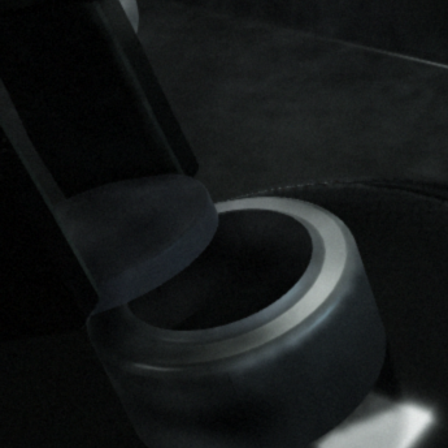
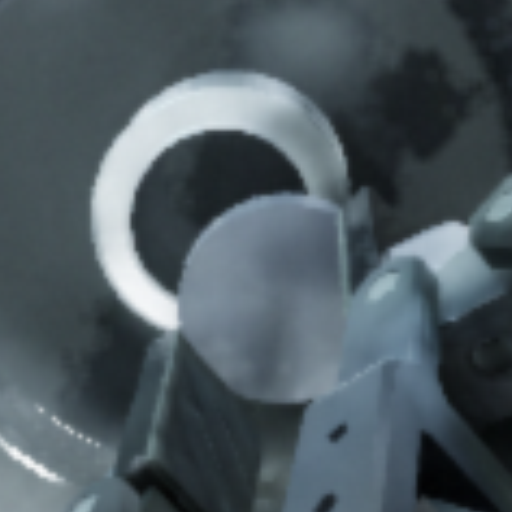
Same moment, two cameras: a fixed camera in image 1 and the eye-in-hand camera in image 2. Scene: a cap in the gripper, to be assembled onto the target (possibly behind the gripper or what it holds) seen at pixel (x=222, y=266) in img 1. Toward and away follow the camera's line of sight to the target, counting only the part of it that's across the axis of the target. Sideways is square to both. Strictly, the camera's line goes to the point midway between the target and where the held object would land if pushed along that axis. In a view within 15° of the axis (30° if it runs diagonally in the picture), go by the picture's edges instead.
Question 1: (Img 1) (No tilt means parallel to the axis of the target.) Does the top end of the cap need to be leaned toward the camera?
Yes
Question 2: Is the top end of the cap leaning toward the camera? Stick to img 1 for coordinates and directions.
No
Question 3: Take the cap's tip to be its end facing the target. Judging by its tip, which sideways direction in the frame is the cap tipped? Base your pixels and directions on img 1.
Right
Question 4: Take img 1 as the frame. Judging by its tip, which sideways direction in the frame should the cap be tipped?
Left
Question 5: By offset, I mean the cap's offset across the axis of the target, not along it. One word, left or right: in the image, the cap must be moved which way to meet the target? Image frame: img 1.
right
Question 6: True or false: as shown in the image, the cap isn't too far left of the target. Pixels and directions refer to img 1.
False
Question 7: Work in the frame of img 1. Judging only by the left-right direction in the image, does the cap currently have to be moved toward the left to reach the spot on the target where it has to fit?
No
